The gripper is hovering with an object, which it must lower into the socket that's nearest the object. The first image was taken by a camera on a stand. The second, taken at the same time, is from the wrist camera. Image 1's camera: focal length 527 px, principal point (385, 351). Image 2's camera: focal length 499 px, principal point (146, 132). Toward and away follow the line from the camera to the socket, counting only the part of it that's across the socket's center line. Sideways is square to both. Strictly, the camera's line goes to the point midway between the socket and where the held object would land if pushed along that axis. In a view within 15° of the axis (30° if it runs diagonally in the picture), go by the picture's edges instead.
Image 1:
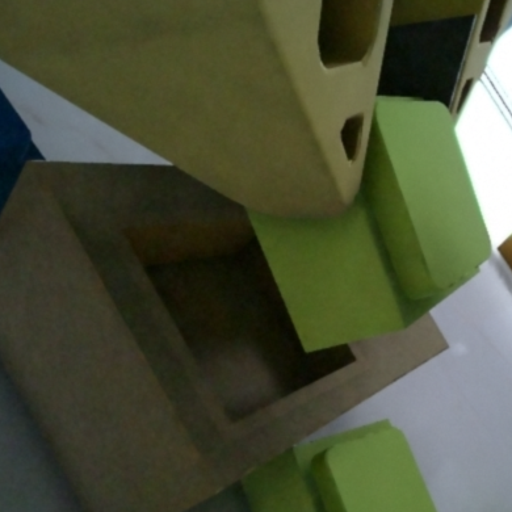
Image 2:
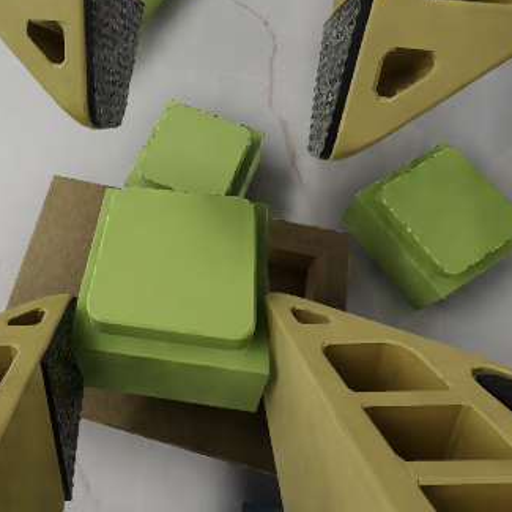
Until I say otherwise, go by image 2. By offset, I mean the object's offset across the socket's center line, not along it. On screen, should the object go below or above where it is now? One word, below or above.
above

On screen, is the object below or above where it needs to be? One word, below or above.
below

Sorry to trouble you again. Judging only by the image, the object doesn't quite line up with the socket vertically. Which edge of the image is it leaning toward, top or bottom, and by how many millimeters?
Bottom, 2.0 mm

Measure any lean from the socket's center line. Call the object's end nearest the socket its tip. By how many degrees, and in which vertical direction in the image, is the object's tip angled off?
16° down

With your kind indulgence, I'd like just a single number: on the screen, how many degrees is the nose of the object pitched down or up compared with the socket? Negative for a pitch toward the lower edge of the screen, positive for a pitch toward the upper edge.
-16°

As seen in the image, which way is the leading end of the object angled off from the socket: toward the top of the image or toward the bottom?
bottom

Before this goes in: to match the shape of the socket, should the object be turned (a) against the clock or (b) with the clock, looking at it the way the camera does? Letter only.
b

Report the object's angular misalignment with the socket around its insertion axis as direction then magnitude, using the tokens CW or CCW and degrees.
CCW 7

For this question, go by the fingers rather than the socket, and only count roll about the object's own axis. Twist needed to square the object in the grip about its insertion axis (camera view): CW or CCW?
CCW

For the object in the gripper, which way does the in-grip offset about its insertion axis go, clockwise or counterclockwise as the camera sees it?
clockwise

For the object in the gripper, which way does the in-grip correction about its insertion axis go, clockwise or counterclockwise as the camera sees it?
counterclockwise

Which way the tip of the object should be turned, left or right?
It should be turned to the right.

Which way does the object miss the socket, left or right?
left

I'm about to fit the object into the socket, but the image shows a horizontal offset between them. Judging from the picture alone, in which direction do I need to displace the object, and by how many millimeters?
Right, 12.4 mm.
